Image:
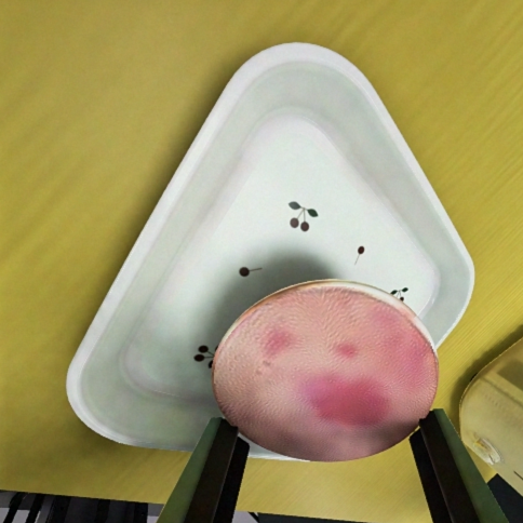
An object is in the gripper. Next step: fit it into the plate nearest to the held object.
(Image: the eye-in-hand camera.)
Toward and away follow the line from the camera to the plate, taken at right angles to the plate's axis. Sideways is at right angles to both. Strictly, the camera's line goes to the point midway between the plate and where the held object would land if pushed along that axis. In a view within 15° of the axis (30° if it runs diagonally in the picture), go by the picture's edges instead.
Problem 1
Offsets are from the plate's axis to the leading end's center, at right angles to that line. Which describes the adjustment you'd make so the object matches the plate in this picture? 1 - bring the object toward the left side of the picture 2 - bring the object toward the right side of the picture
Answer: 2

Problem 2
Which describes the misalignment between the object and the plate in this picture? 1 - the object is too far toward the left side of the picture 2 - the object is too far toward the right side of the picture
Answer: 1

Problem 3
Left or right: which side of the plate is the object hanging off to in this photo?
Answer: left

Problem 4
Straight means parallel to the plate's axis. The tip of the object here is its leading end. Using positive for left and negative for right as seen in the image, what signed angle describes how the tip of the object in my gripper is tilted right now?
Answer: -20°

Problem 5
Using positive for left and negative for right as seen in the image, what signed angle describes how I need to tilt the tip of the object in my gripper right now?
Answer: 20°

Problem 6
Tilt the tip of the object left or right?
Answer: Left

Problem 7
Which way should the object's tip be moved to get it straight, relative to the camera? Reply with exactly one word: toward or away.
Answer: toward

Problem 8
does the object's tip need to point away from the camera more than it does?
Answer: no

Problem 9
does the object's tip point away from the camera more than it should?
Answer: yes
